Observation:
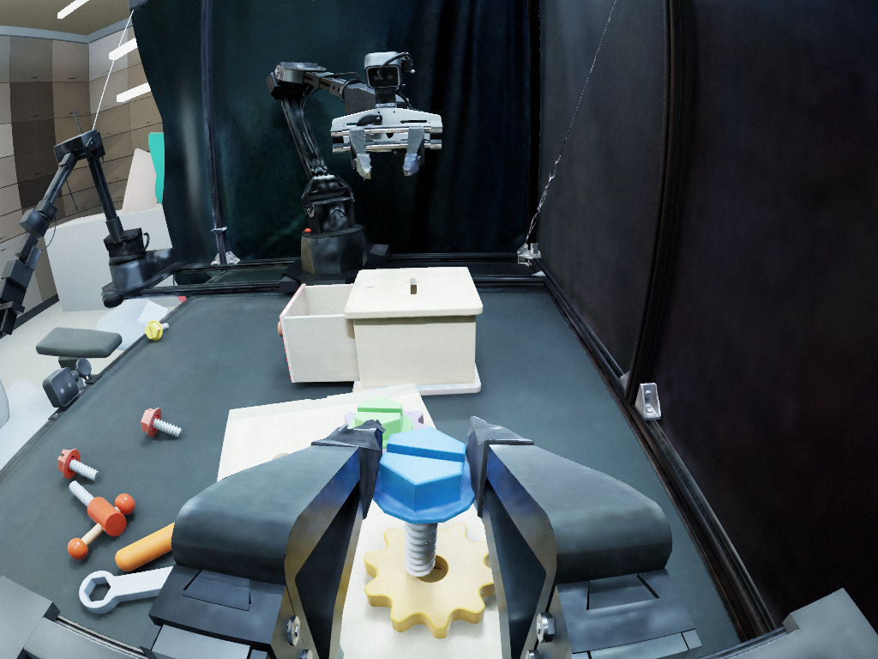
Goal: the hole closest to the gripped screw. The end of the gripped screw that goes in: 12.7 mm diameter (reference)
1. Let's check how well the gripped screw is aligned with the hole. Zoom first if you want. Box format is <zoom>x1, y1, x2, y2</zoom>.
<zoom>360, 470, 480, 590</zoom>
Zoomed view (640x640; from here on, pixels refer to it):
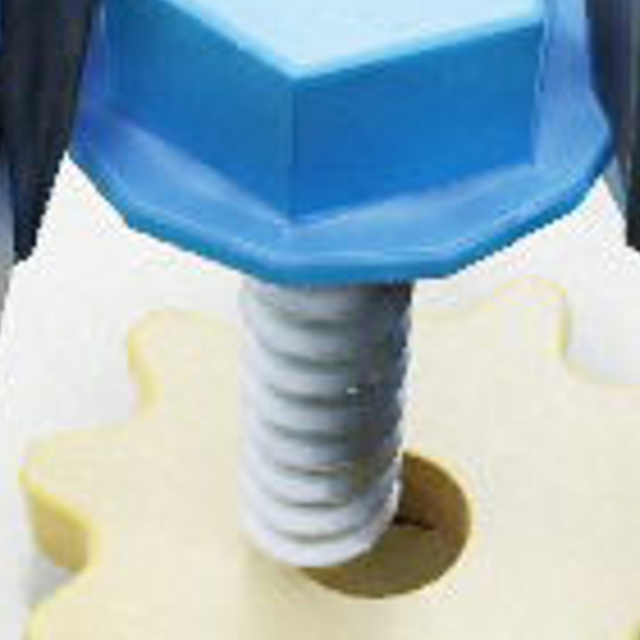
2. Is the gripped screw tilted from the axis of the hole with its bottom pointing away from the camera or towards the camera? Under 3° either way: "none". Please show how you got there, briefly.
If it were straight, the gripped screw would be seen about 34° from end-on
It's seen about 35° from end-on
Its back end leans 35 - 34 = 1° away from the camera, so its bottom points towards the camera
Final answer: none
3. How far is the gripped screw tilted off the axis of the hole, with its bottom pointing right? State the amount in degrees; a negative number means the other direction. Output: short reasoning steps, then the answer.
Bottom at (317, 512)
30 mm back along its center line: (327, 247)
If it were straight, that would be at (298, 254)
The difference has a component of 28.5 px right
At about 15.81 px/mm, that's 28.5 / 15.81 = 1.8 mm
Its back end leans asin(1.8 / 30) = 3° that way, so its bottom points left
Final answer: -3
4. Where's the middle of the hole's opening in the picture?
(375, 521)
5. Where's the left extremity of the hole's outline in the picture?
(280, 525)
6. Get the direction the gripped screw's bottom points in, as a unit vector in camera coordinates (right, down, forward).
[-0.05, 0.91, 0.40]
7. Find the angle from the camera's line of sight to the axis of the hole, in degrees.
34
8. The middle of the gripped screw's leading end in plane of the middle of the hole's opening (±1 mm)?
Yes
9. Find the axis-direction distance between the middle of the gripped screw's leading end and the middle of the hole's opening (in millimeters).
0.9
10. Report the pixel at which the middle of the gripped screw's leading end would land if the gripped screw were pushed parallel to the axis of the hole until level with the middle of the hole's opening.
(318, 518)
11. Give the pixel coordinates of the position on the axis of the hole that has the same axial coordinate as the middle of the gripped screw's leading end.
(375, 515)
